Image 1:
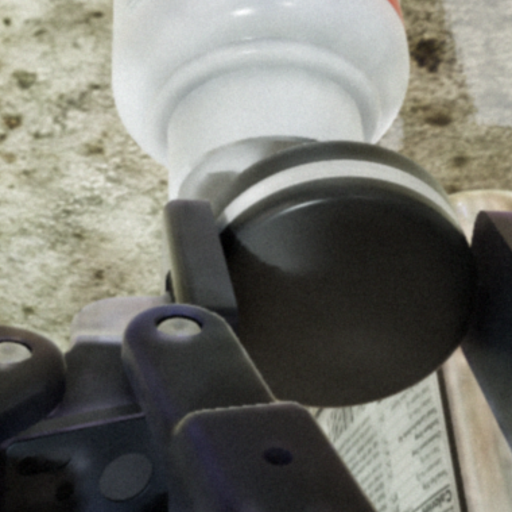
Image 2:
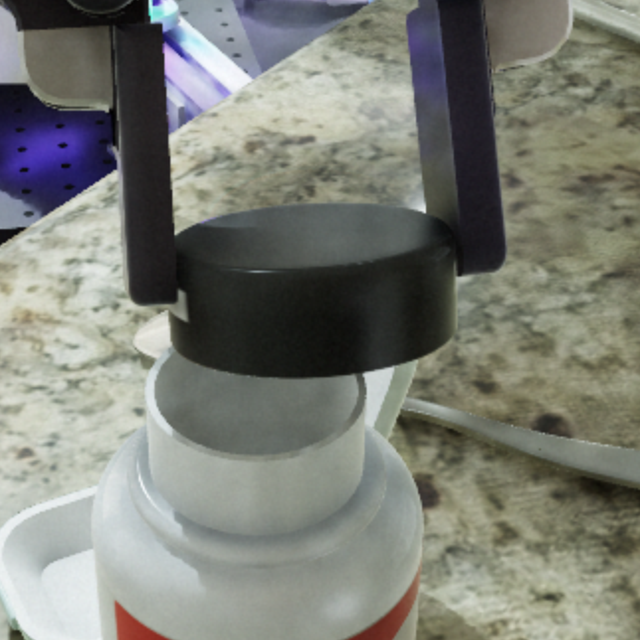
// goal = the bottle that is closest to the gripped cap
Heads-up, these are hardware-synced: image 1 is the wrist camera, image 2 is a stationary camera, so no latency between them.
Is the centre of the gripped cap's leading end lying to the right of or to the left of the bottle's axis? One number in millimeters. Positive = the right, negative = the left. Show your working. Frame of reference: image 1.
Leading end at [326, 250], bottle at [268, 199]
Gap along the axis ≈ 9.3 mm
Pushed straight on, it lands at [320, 201]
Its miss has a component of 51.1 px to the right
Scale that way ≈ 6.4 px/mm
Offset = 51.1 / 6.4 = 8.0 mm
Answer: 8.0
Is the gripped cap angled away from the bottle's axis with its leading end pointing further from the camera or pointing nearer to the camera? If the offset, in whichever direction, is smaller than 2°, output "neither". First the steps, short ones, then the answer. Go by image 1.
If it were straight, the gripped cap would be seen about 56° from end-on
It's seen about 37° from end-on
Its back end leans 56 - 37 = 19° nearer to the camera, so its leading end points further from the camera
Answer: Further
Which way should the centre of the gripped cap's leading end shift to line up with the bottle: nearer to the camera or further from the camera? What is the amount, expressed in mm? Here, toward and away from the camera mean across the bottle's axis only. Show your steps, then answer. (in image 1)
Image 1: leading end at [326, 250], bottle at [268, 199]
Image 2: leading end at [312, 332], bottle at [254, 387]
Let g be the gap along the axis, d the offset away from image 1's camera, and s the offset to the right in image 1
s ≈ 8.0 mm
In image 1 it looks 8.4 mm out along the axis: 0.81 g + 0.59 d - 0.02 s = 8.4
In image 2 it looks 7.7 mm out along the axis: 0.77 g - 0.6 d + 0.2 s = 7.7
Solving: g = 9.3 mm, d = 1.8 mm
Answer: Nearer, 1.8 mm
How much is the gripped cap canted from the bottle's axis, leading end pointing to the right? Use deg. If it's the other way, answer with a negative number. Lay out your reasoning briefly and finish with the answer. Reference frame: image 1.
Leading end at [326, 250]
10 mm back along its center line: [335, 291]
If it were straight, that would be at [332, 307]
The difference has a component of 3.5 px to the right
At about 6.91 px/mm, that's 3.5 / 6.91 = 0.5 mm
Its back end leans asin(0.5 / 10) = 3° that way, so its leading end points to the left
Answer: -3
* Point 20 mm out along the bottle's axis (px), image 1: [278, 309]
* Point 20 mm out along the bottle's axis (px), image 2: [254, 272]
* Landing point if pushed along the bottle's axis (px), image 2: [311, 383]
